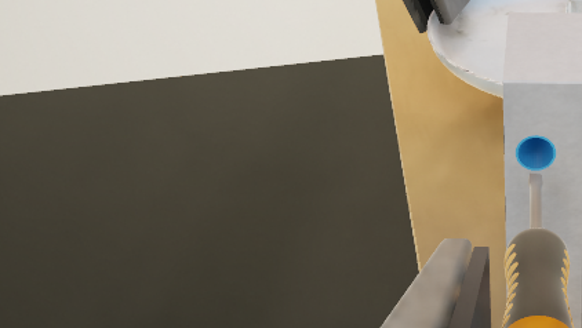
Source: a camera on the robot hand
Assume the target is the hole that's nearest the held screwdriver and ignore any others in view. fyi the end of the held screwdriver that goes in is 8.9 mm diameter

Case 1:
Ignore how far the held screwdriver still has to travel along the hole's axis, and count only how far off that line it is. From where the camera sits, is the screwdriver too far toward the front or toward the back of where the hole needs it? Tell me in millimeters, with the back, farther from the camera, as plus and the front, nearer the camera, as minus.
-2.0 mm
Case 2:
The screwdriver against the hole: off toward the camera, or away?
toward the camera
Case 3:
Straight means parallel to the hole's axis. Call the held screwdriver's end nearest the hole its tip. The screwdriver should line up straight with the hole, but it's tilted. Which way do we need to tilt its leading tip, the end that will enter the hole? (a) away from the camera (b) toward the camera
b
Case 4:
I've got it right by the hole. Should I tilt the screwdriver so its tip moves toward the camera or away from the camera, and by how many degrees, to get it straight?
Tip toward the camera, 11°
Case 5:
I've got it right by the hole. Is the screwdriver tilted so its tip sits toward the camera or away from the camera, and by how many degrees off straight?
Tip away from the camera, 11°
